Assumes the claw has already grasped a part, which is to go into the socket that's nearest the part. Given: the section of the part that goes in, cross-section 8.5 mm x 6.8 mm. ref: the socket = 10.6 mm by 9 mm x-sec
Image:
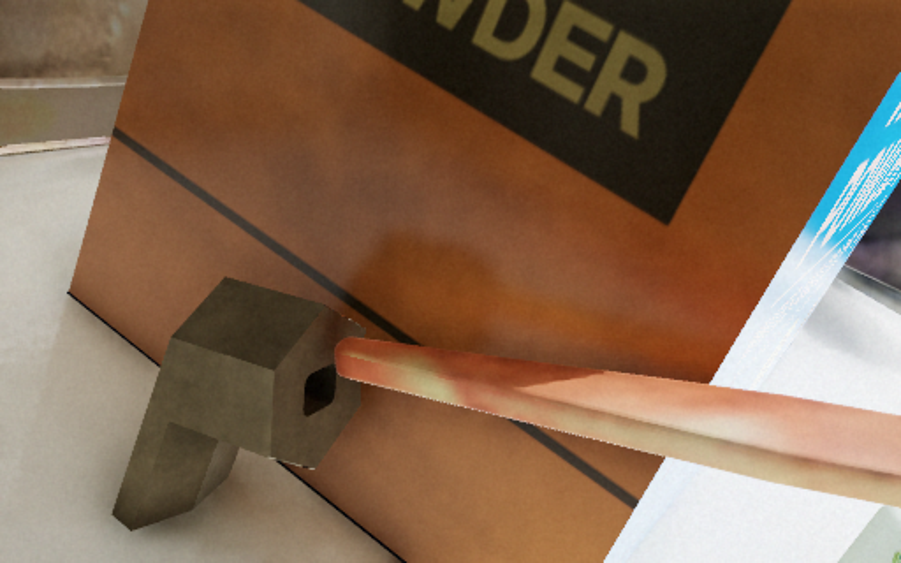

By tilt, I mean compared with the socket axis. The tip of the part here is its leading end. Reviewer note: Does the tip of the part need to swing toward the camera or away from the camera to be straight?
The tip needs to swing 7° away from the camera.
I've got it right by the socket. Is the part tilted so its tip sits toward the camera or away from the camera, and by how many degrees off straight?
Tip toward the camera, 7°
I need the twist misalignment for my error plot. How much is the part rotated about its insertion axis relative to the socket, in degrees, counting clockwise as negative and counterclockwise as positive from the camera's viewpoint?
15°
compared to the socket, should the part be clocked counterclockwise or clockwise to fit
clockwise
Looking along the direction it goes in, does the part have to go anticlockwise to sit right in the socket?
No
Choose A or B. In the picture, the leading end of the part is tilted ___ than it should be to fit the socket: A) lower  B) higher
A
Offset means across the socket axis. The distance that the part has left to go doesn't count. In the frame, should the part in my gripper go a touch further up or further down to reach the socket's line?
down
